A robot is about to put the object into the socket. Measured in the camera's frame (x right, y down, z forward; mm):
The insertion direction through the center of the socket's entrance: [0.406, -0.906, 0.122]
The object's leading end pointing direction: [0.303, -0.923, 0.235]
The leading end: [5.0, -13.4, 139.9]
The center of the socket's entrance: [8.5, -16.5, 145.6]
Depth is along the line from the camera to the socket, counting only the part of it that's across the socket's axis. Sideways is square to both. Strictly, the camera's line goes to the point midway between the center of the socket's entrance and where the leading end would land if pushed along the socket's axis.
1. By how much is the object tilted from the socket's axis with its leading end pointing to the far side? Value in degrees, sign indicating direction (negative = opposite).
7

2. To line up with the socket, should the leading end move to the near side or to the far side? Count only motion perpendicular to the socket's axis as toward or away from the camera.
Far side

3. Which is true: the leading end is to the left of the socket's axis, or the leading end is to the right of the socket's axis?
Left

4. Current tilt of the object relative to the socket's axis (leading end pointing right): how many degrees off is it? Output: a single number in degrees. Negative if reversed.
-6
